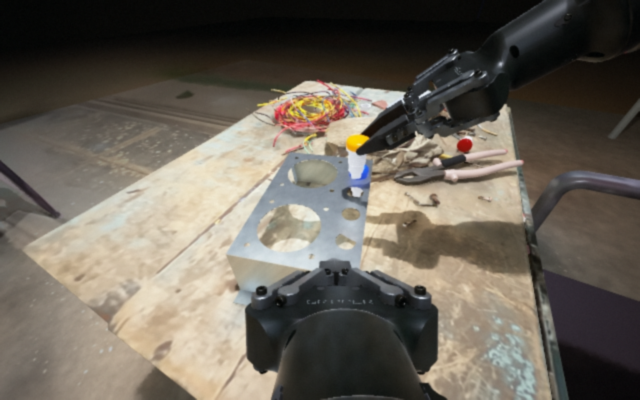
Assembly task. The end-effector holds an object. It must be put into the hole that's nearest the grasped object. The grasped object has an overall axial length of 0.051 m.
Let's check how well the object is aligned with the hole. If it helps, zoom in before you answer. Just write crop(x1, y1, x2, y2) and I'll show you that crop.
crop(290, 110, 390, 210)
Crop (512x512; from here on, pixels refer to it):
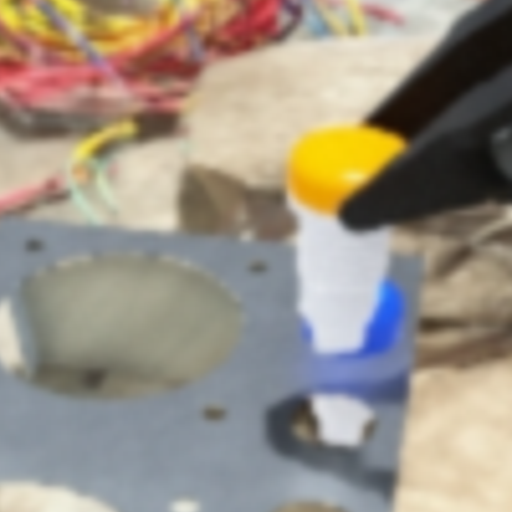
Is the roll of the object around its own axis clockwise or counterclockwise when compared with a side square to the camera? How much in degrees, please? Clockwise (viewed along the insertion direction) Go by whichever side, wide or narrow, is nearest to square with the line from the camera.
Unclear from this view: somewhere between 18° clockwise and 15° counterclockwise. I'd look again from closer, or from another side.
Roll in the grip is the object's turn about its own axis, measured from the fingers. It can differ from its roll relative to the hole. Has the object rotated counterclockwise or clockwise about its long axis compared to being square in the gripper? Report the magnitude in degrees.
Unclear from this view: probably between 5° clockwise and 29° counterclockwise. I'd look again from closer, or from another side.
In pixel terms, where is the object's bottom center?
(334, 337)
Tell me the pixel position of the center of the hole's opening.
(333, 420)
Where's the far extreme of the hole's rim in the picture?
(335, 393)
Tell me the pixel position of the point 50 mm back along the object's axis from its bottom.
(353, 146)
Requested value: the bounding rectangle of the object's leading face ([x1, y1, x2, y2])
[307, 320, 362, 355]
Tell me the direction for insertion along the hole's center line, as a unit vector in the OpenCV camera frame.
[0.03, 0.75, 0.66]
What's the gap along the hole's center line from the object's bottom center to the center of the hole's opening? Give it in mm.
25.3 mm
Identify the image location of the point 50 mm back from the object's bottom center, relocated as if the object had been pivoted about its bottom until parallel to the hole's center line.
(350, 145)
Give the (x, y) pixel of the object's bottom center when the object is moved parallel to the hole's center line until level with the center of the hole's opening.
(327, 419)
